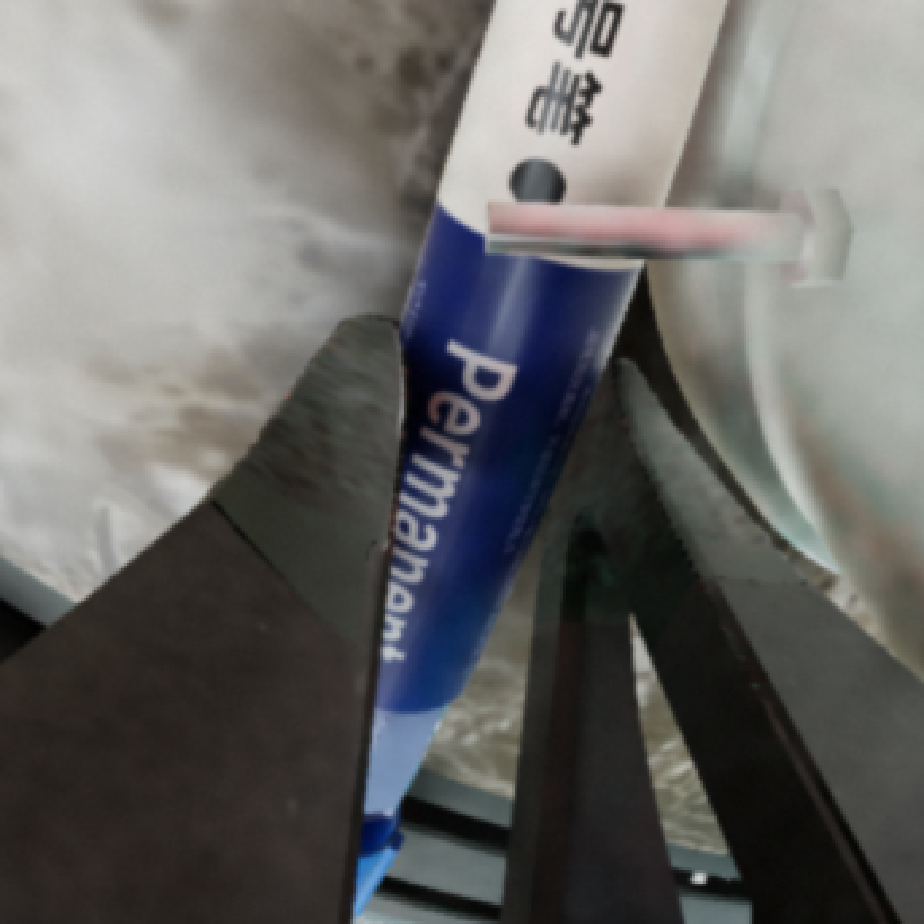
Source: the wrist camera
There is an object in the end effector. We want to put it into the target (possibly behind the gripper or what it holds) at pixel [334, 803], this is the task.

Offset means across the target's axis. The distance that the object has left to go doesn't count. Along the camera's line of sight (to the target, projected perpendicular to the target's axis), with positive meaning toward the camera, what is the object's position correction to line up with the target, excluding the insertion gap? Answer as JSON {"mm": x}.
{"mm": -2}
